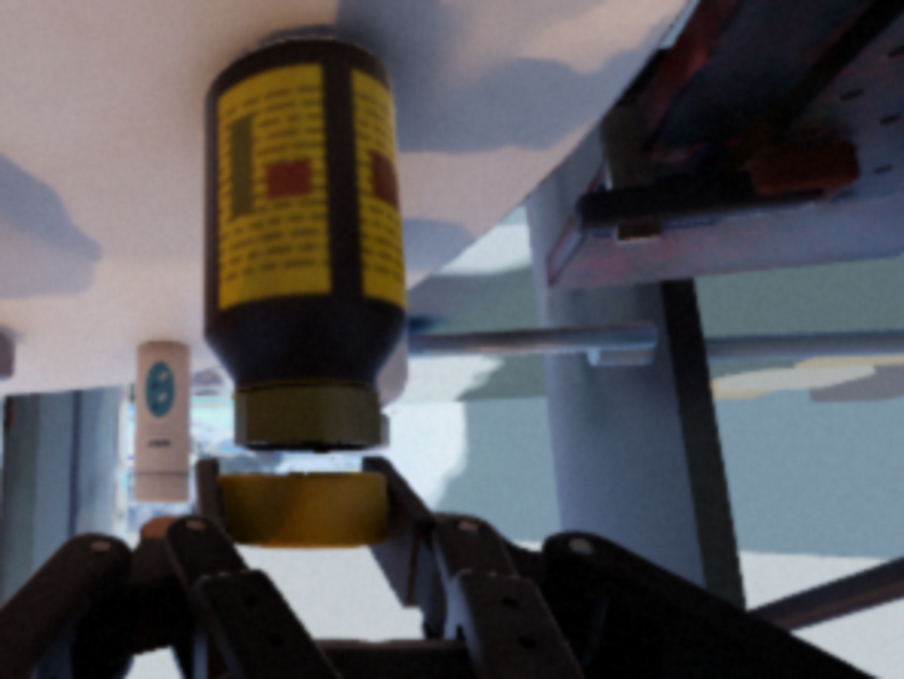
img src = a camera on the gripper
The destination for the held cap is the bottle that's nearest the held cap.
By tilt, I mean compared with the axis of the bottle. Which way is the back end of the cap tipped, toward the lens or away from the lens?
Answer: Away from the lens
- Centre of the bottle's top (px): (306, 448)
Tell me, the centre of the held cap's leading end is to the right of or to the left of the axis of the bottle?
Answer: Left
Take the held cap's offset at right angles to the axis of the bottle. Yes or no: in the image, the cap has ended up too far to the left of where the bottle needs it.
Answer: Yes
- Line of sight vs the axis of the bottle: 85 deg
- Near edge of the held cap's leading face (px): (296, 473)
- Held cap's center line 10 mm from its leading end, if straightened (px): (298, 513)
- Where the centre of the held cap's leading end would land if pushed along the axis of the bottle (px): (296, 448)
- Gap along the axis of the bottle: 6.0 mm
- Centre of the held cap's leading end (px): (297, 472)
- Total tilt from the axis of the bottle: 3 deg
